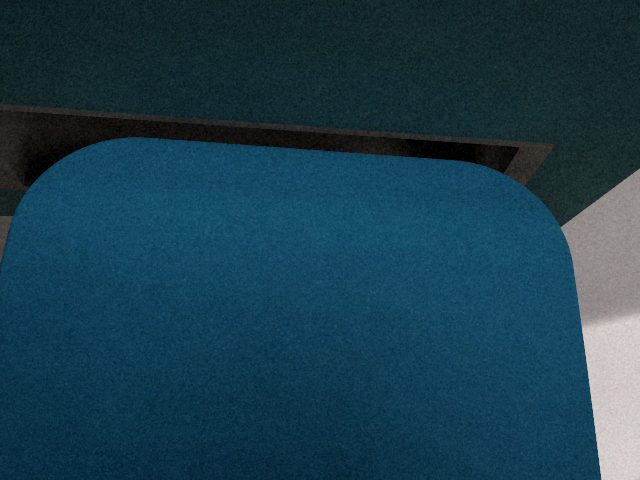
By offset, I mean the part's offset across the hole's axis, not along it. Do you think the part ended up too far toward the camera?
Yes

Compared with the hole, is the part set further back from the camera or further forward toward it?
Further forward

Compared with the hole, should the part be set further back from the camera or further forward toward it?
Further back

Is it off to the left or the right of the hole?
right

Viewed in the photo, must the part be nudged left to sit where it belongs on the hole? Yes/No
Yes

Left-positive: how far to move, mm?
5 mm

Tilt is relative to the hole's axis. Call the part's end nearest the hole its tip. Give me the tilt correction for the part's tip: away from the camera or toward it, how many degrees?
Toward the camera, 9°

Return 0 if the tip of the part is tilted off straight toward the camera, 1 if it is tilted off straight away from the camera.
1
